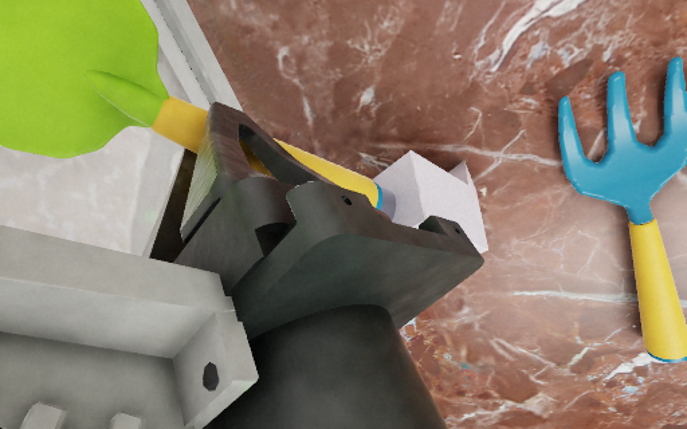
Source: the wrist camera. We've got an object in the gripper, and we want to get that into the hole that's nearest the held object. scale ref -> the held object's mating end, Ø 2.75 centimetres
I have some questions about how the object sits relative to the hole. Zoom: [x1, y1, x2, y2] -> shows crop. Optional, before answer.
[210, 90, 440, 320]
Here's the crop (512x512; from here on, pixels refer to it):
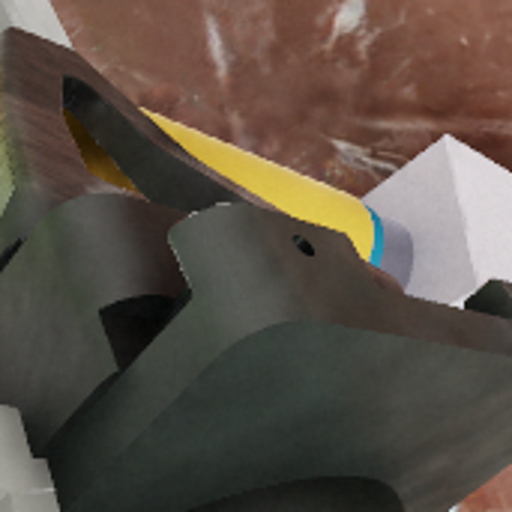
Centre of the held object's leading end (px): [345, 260]
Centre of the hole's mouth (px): [369, 273]
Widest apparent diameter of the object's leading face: 116 px
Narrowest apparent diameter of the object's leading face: 70 px
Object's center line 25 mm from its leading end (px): [259, 221]
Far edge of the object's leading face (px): [314, 246]
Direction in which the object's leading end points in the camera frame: [0.75, 0.32, 0.57]
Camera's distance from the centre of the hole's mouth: 21.9 cm
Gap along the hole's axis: 10.8 mm
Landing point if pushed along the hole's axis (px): [379, 275]
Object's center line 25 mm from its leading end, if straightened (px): [258, 221]
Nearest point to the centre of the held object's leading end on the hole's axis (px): [335, 258]

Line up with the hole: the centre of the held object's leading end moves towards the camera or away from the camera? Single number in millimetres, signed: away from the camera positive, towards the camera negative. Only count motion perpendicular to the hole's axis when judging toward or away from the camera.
3.7
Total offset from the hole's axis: 3.8 mm
